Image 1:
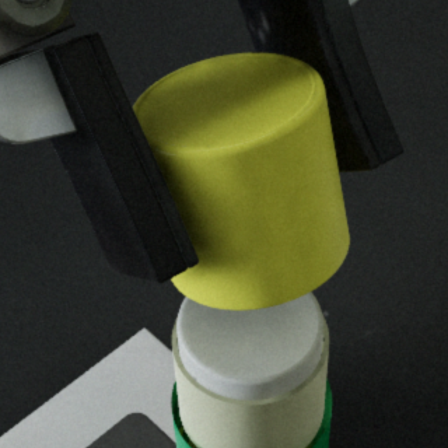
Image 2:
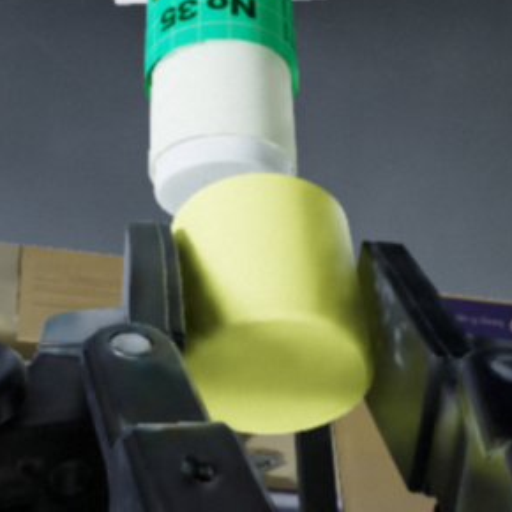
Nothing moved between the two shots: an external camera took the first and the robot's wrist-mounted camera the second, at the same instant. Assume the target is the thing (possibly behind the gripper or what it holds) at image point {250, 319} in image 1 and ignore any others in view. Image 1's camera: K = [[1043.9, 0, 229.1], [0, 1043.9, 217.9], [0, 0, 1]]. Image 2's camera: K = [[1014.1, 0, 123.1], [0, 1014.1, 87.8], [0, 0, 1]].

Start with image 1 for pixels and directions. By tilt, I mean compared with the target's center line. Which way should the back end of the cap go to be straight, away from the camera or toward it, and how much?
Toward the camera, 13 degrees.

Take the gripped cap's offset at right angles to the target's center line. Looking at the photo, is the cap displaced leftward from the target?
No

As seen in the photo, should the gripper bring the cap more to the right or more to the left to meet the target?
It should bring it more to the left.

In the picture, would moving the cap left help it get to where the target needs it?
Yes

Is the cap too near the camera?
No

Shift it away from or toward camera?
Toward

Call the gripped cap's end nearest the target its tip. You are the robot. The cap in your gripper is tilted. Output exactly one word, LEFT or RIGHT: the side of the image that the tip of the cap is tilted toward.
RIGHT
